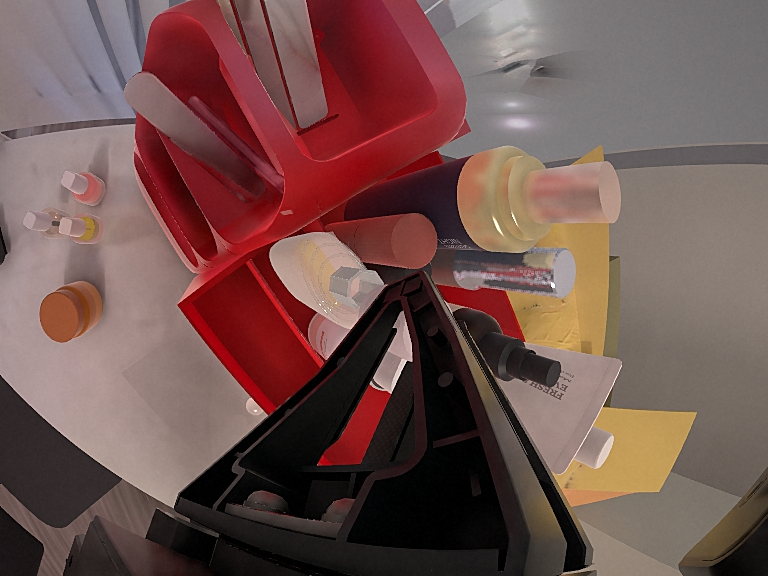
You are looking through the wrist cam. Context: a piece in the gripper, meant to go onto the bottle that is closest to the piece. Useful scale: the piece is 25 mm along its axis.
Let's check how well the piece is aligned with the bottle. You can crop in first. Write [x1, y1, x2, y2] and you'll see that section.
[310, 240, 450, 380]
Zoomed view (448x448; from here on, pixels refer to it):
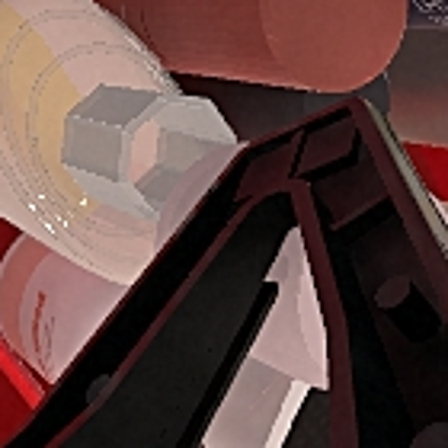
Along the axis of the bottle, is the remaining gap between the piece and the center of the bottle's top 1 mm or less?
No
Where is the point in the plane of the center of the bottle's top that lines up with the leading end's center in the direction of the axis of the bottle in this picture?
(164, 211)
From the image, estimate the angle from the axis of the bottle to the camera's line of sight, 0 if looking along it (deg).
27°
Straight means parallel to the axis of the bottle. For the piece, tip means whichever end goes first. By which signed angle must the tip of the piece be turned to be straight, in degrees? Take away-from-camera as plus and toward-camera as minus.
+4°
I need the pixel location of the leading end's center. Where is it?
(241, 240)
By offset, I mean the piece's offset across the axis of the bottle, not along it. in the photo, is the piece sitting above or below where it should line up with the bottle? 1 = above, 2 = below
2
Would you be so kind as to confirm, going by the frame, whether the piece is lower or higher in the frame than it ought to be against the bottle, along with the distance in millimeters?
Lower, 6.5 mm
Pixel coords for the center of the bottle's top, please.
(178, 159)
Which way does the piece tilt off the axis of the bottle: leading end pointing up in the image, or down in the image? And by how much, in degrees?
Down, 2°
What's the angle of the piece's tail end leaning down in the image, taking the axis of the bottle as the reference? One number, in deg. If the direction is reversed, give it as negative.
-2
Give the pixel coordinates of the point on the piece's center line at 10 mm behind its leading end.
(297, 258)
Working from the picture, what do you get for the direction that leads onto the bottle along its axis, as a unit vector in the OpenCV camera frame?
[-0.49, -0.12, 0.87]
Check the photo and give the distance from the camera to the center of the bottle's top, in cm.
12.9 cm
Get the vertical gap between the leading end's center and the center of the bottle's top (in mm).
18.9 mm
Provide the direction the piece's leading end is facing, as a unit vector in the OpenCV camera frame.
[-0.55, -0.11, 0.83]
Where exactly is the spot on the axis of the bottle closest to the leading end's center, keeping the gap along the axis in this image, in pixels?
(256, 181)
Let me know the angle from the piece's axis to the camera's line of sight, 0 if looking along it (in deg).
36°
